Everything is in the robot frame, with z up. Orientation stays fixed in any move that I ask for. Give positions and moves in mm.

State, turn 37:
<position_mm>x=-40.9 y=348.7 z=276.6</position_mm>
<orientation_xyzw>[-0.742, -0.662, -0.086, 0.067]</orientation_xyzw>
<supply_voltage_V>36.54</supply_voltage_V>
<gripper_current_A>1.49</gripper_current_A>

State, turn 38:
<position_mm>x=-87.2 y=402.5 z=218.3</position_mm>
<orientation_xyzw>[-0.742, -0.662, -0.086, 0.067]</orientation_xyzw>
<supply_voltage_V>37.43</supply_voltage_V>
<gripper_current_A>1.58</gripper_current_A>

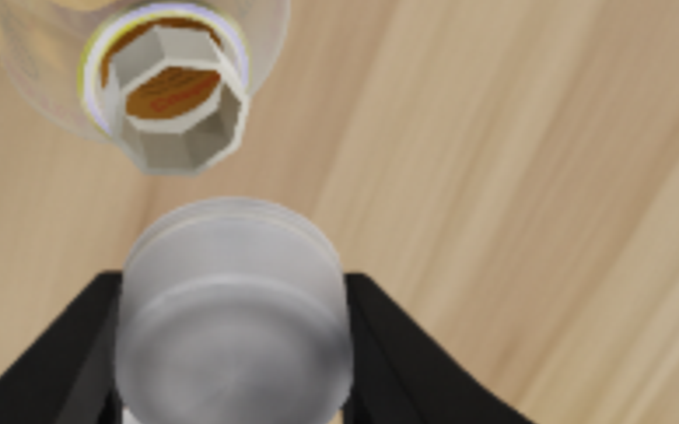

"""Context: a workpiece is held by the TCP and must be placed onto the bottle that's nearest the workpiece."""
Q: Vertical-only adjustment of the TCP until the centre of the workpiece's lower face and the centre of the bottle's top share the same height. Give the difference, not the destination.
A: x=0.0 y=0.0 z=-37.3
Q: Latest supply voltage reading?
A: 37.43 V
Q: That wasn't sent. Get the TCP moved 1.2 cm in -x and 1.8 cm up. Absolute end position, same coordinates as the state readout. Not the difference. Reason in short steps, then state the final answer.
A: Now at x=-87.2 y=402.5 z=218.3
Move by x=-12.0 y=0.0 z=18.0
x: -87.2 - 12.0 = -99.2
y: 402.5 + 0.0 = 402.5
z: 218.3 + 18.0 = 236.3
So: x=-99.2 y=402.5 z=236.3
